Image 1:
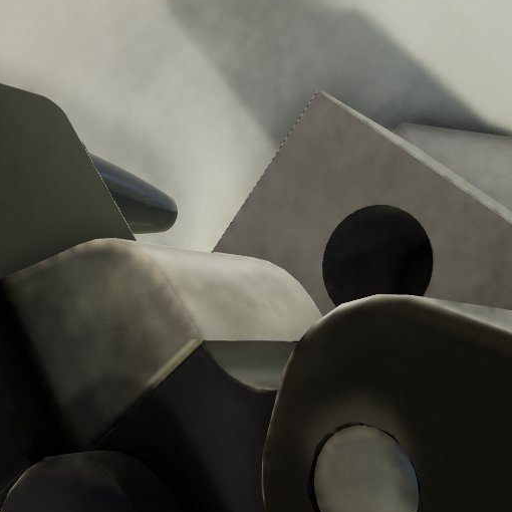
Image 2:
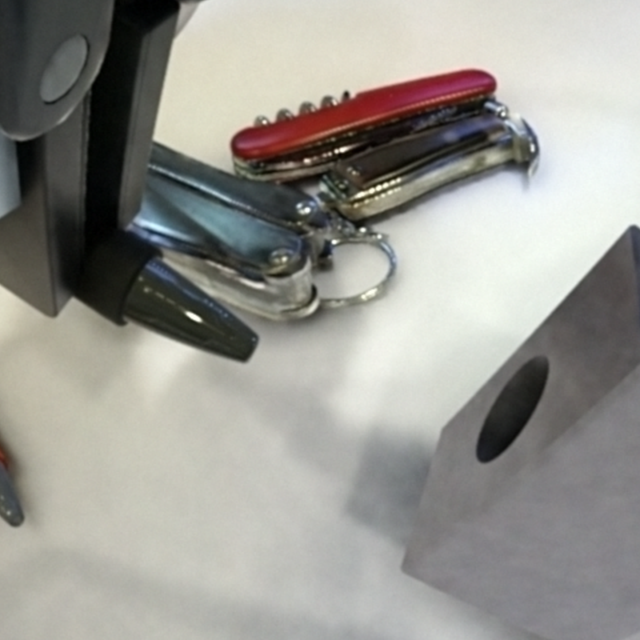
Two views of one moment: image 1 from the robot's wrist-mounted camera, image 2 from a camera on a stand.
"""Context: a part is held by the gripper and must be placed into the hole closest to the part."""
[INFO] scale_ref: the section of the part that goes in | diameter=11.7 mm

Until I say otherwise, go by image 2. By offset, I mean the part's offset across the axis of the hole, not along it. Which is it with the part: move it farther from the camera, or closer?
Move it closer to the camera, 3 mm.
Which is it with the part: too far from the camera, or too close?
Too far from the camera, 3 mm.
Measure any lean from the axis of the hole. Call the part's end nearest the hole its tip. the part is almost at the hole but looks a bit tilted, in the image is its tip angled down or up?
its tip is angled up.
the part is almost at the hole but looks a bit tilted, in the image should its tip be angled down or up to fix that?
its tip should be angled down.
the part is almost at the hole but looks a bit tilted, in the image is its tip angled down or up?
its tip is angled up.
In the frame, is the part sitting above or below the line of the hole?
Below
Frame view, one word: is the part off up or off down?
down
